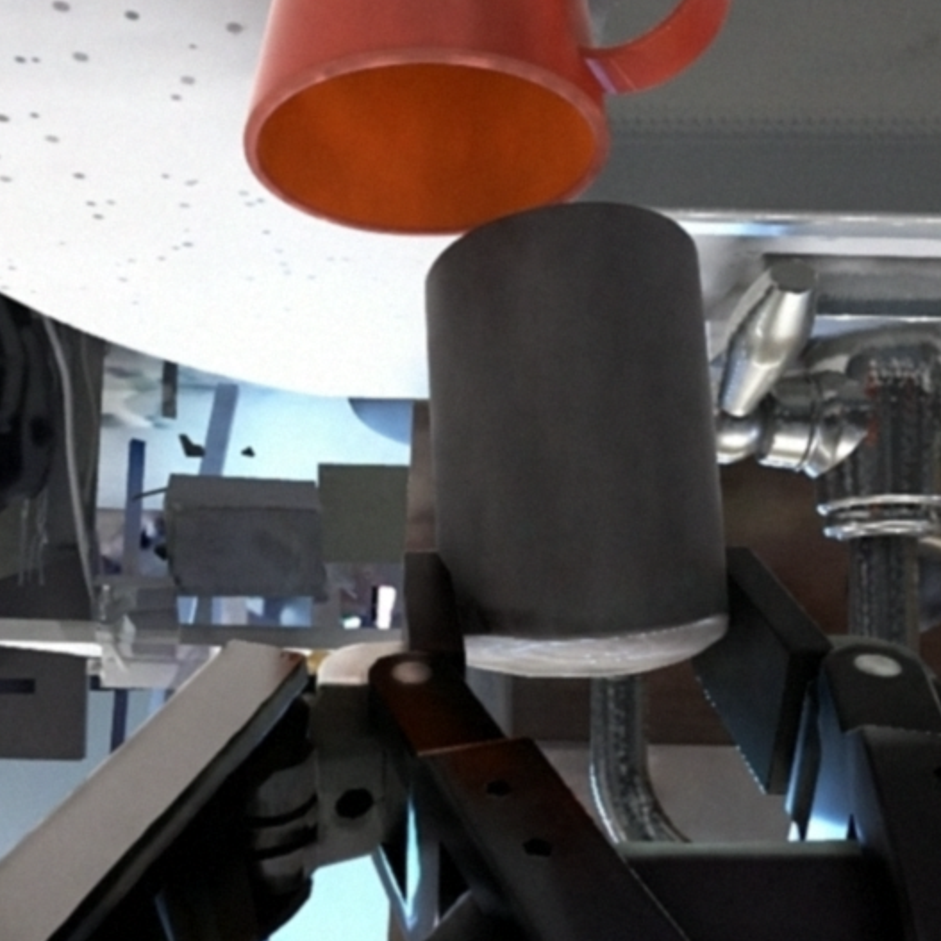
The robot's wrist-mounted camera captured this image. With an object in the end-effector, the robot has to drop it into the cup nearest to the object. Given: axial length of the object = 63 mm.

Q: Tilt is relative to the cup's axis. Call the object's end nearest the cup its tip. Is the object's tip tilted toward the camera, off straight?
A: No.
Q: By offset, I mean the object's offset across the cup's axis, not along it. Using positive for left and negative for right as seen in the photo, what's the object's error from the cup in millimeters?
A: -22 mm
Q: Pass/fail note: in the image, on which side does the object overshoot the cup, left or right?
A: Right
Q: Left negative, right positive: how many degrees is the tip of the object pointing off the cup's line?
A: -4°
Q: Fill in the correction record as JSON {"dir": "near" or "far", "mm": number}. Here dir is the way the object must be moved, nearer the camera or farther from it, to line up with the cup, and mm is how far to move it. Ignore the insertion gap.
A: {"dir": "near", "mm": 3}
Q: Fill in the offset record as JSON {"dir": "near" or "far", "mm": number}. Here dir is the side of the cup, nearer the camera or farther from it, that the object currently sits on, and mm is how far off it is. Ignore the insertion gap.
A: {"dir": "far", "mm": 3}
